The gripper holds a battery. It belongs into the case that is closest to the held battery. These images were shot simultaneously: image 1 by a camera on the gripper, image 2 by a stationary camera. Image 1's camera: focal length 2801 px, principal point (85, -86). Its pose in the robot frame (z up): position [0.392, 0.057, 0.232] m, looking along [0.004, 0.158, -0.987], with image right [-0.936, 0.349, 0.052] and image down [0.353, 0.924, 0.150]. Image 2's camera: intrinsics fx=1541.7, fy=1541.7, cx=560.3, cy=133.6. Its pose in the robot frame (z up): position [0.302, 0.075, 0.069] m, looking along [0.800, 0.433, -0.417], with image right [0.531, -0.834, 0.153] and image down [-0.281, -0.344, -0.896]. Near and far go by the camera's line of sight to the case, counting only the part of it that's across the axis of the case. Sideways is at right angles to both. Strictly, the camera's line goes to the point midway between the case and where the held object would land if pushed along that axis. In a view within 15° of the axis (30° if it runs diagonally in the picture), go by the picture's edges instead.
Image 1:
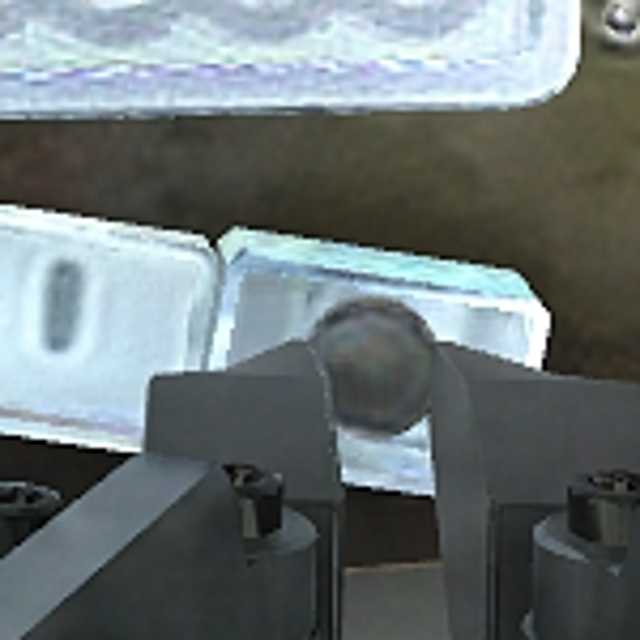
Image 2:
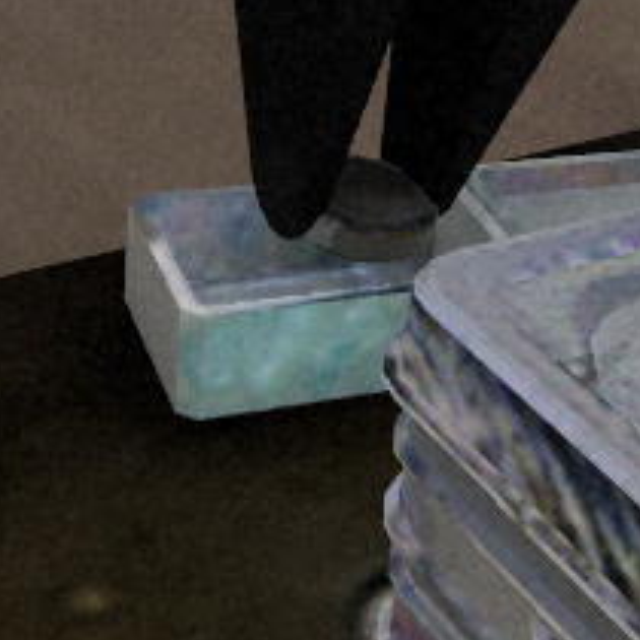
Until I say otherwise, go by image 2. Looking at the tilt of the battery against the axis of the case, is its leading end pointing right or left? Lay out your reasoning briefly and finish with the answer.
Leading end at (354, 226)
10 mm back along its center line: (387, 110)
If it were straight, that would be at (368, 105)
The difference has a component of 20.2 px right
At about 13.93 px/mm, that's 20.2 / 13.93 = 1.5 mm
Its rear end leans asin(1.5 / 10) = 9° that way, so its leading end points left
Answer: Left

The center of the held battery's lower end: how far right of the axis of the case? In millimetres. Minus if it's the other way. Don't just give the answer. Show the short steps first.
Leading end at (354, 226), case at (332, 235)
Gap along the axis ≈ 1.9 mm
Pushed straight in, it lands at (352, 247)
Its miss has a component of 21.2 px right
Scale that way ≈ 13.29 px/mm
Offset = 21.2 / 13.29 = 1.6 mm
Answer: 1.6

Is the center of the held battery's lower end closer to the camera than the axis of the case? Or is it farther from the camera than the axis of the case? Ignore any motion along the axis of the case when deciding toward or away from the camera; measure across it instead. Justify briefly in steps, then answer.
Image 2: leading end at (354, 226), case at (332, 235)
Image 1: leading end at (370, 362), case at (372, 381)
Let g be the gap along the axis, d the offset away from image 2's camera, and s the offset to the right in image 2
s ≈ 1.6 mm
In image 2 it looks 0.8 mm out along the axis: 0.87 g + 0.49 d = 0.8
In image 1 it looks 0.5 mm across the axis (right is positive): -0.85 d - 0.52 s = 0.5
Solving: g = 1.8 mm, d = -1.6 mm
Answer: Closer

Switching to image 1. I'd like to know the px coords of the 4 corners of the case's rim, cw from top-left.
(242, 268), (535, 314), (499, 491), (209, 447)

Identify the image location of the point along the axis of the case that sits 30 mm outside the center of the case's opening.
(436, 511)

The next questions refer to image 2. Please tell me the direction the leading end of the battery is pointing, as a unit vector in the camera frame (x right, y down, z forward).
[-0.30, 0.86, 0.42]

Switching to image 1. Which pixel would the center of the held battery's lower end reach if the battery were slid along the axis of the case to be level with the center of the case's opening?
(366, 355)

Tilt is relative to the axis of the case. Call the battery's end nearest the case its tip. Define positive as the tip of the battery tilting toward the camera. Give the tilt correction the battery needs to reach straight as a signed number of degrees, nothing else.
8

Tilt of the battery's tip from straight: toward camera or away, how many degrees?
Away, 8°

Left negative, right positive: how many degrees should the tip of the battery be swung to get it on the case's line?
-3°

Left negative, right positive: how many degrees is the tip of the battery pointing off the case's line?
3°
